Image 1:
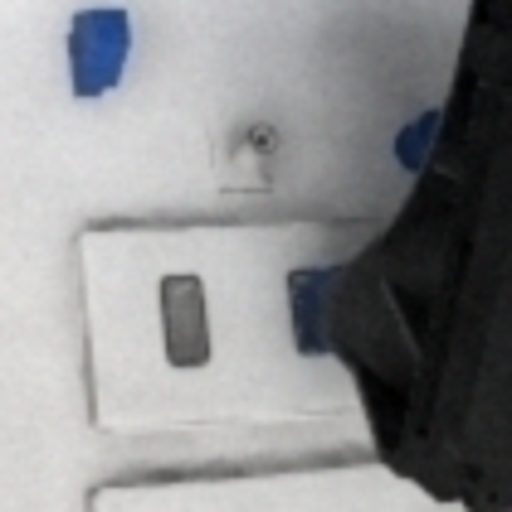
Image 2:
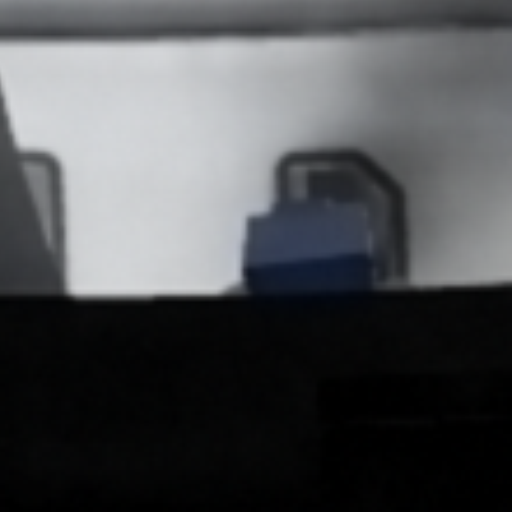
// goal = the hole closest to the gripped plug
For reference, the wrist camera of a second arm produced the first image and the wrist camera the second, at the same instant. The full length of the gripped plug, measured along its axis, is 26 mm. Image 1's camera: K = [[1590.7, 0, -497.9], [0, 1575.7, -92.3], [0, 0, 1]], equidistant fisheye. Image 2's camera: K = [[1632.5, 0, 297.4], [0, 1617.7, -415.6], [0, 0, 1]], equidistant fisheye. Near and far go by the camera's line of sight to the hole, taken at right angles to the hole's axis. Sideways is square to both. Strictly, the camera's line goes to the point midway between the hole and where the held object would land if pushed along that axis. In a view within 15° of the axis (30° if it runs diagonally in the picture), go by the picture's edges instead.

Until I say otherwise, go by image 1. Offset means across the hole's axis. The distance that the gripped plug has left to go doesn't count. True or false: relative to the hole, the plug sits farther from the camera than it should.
False

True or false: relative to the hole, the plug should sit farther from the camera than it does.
True
